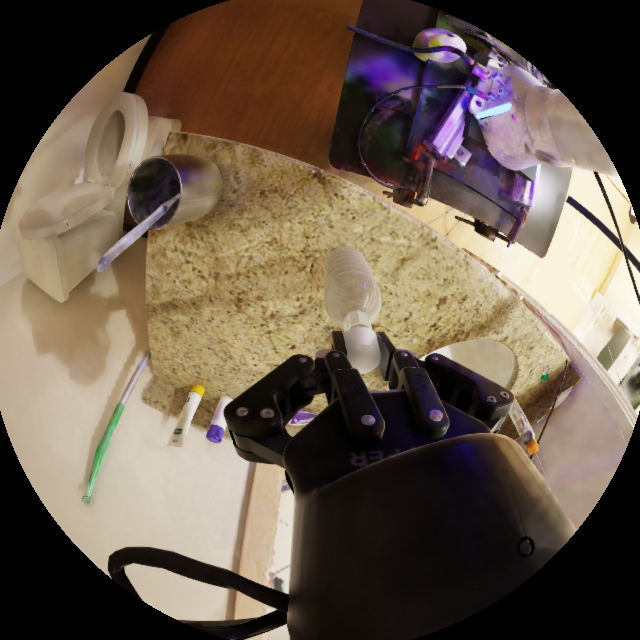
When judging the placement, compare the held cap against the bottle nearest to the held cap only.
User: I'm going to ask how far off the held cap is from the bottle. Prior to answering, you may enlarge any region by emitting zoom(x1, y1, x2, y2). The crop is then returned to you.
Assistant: zoom(320, 300, 420, 400)
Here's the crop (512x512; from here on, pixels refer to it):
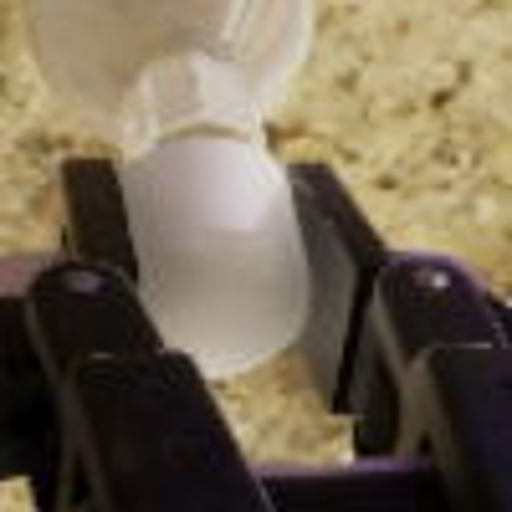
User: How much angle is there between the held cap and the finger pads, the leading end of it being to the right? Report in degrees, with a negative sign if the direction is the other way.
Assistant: 0
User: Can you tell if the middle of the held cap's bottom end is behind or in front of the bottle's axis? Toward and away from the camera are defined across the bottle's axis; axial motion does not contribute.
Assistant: in front
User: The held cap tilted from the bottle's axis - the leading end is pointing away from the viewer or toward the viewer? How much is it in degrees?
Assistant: 7° toward
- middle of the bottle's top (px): (200, 173)
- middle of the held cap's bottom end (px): (195, 208)
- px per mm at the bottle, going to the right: 6.3
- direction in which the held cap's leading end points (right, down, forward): [-0.01, -0.64, 0.76]
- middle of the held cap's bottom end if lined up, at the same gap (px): (211, 230)
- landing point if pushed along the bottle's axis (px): (185, 153)
